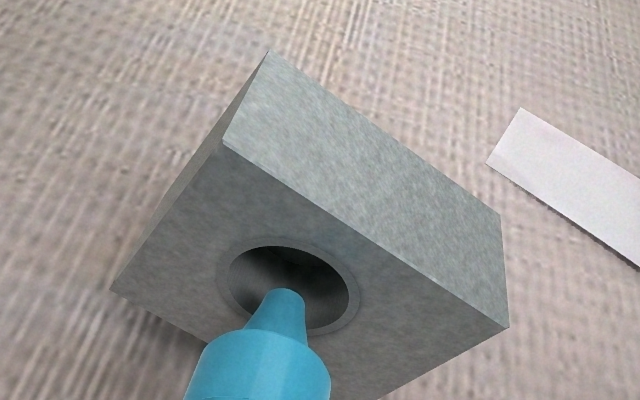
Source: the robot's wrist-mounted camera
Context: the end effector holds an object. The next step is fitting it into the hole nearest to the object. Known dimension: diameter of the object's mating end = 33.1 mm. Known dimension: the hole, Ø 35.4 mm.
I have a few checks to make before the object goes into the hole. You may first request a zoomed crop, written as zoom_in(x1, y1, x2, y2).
zoom_in(180, 180, 400, 400)
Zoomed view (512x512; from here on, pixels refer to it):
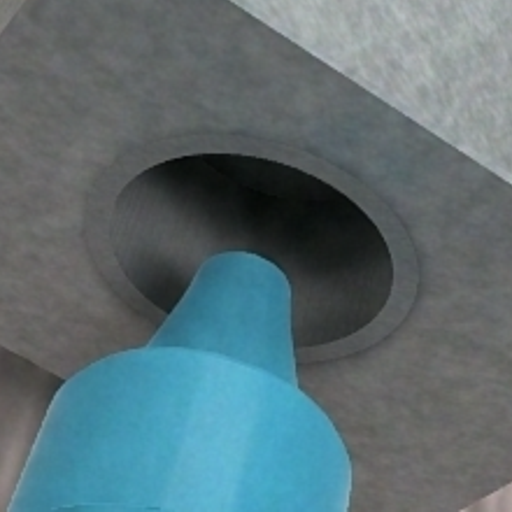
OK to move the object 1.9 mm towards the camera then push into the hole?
Not yet. Tilt the object's rear end 5 deg away from the camera, pivoting on its leading end. Then make that move, and slide it straight in.
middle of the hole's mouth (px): (249, 257)
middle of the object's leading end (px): (245, 280)
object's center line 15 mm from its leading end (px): (219, 376)
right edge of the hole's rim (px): (389, 296)
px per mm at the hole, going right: 8.2
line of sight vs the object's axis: 48 deg
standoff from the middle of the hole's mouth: 2.0 mm
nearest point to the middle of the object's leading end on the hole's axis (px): (245, 270)
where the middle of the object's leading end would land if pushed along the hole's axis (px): (248, 267)
